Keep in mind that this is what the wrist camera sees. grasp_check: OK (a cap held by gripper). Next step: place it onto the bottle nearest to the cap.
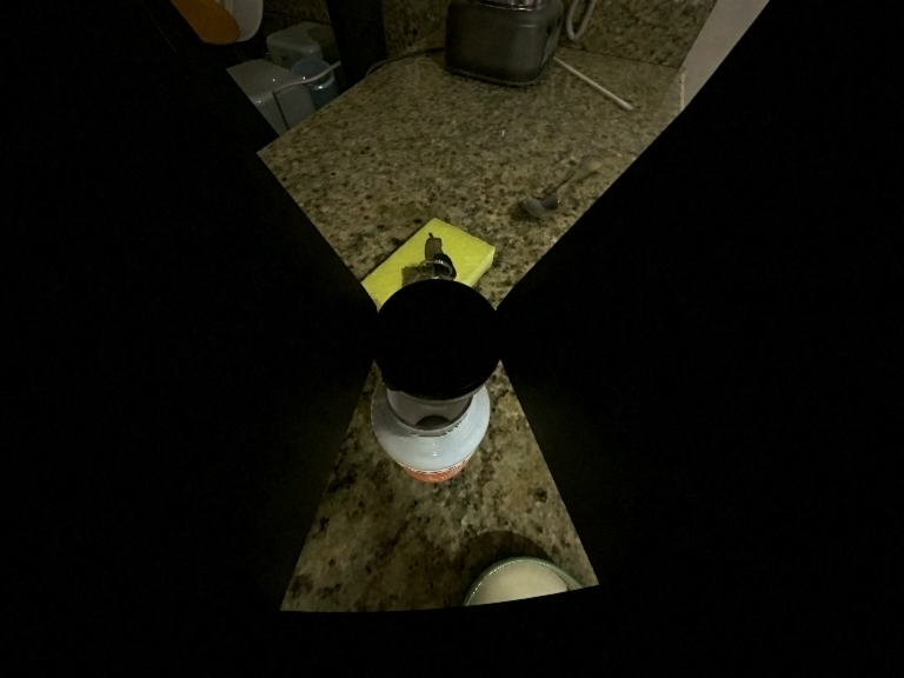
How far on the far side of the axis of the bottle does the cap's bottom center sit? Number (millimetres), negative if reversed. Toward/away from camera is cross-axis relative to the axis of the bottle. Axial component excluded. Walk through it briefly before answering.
Bottom at (437, 348), bottle at (429, 384)
Gap along the axis ≈ 6.7 mm
Pushed straight on, it lands at (437, 357)
Its miss has a component of 26.3 px to the far side
Scale that way ≈ 2.57 px/mm
Offset = 26.3 / 2.57 = 10.2 mm
Answer: 10.2
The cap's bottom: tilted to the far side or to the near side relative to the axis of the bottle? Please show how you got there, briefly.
If it were straight, the cap would be seen about 28° from end-on
It's seen about 22° from end-on
Its top leans 28 - 22 = 6° to the near side, so its bottom points to the far side
Answer: far side
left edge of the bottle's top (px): (382, 386)
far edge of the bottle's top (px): (427, 343)
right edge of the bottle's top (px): (474, 381)
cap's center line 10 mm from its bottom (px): (438, 337)
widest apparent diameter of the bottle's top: 92 px
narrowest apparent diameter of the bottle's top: 86 px
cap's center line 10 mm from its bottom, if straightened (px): (437, 333)
